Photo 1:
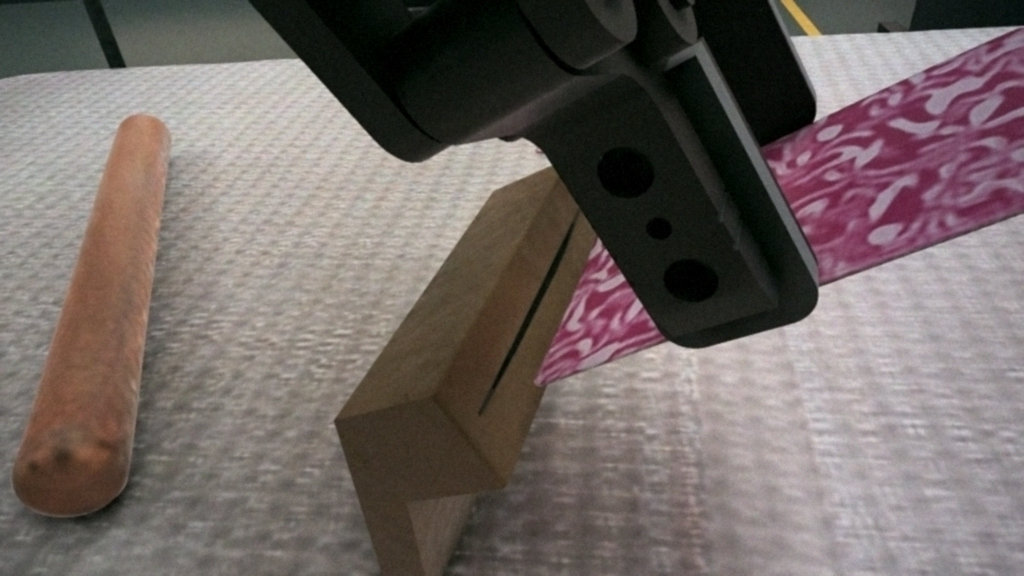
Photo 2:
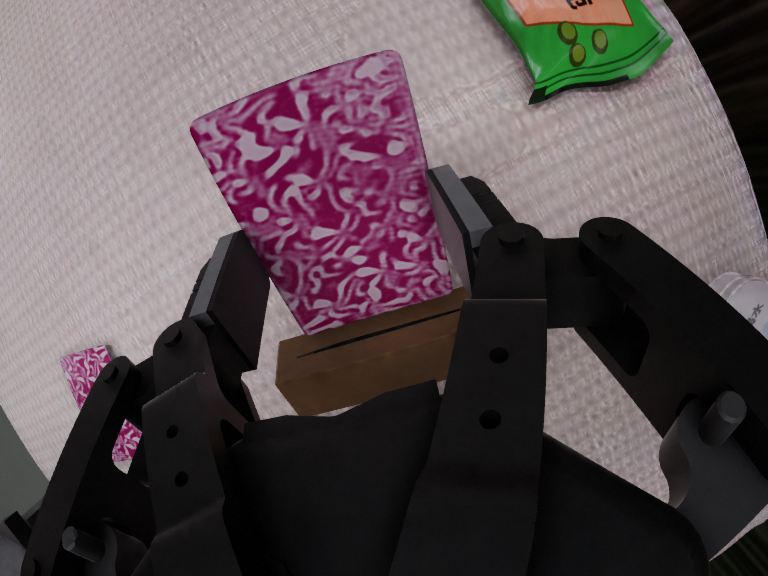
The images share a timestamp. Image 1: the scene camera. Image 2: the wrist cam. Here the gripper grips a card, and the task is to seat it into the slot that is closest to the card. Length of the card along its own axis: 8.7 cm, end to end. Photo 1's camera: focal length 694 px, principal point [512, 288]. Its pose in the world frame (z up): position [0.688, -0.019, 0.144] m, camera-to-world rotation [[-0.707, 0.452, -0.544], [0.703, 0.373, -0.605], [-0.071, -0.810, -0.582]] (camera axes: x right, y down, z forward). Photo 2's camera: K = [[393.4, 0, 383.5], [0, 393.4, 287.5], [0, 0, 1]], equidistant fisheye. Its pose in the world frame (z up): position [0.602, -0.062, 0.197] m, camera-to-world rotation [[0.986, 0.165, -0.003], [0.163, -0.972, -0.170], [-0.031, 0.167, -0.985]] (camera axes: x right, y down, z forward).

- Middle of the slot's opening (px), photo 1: [540, 296]
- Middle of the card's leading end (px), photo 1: [571, 296]
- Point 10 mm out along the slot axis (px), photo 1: [580, 283]
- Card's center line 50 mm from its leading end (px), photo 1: [809, 195]
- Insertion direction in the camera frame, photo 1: [-0.79, 0.27, 0.54]
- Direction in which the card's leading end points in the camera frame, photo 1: [-0.74, 0.34, 0.58]
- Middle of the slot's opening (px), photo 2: [385, 330]
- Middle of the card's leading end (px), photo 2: [378, 314]
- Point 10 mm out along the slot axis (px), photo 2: [377, 311]
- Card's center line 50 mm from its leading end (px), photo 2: [333, 201]
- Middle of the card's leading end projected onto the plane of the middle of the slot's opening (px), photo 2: [383, 326]
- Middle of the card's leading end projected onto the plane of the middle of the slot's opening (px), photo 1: [546, 303]
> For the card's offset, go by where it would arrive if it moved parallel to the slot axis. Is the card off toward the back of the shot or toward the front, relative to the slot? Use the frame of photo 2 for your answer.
Toward the back
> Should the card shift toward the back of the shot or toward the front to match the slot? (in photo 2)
Toward the front
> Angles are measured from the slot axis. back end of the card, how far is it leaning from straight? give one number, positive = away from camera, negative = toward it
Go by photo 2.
-6°
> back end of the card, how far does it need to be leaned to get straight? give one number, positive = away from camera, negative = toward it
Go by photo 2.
+6°
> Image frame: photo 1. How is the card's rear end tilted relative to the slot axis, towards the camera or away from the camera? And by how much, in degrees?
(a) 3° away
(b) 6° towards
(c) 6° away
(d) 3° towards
d
